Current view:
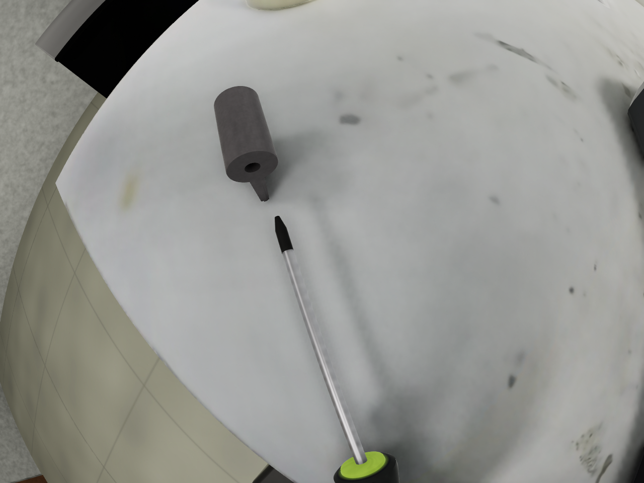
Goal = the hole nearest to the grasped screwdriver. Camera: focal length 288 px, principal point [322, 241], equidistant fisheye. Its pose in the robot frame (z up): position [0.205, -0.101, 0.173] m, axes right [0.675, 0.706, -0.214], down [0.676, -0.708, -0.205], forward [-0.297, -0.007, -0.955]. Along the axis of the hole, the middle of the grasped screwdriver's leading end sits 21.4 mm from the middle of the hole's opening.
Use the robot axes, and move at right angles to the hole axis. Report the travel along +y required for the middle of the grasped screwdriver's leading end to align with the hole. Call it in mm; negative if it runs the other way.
-2.3
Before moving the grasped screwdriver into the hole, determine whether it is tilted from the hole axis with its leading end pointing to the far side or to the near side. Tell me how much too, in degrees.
1° to the far side
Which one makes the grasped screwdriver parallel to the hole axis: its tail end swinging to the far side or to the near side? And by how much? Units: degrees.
1° to the far side
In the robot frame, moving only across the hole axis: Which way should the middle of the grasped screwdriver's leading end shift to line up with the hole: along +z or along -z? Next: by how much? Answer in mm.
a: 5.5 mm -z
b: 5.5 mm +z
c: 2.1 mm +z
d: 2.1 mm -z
b
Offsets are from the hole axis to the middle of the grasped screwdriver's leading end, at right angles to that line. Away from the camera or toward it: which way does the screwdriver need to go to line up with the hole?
toward
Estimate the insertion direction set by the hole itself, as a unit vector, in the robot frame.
[-0.91, 0.42, 0.00]
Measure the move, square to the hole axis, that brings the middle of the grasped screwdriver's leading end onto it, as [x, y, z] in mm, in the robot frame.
[-1.1, -2.3, 5.5]
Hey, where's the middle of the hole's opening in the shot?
[252, 167]
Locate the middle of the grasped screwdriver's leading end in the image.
[276, 215]
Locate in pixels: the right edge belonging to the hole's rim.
[260, 165]
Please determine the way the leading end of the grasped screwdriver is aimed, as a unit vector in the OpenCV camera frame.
[-0.32, -0.90, 0.28]
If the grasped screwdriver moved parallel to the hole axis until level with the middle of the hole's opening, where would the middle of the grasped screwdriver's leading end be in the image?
[263, 170]
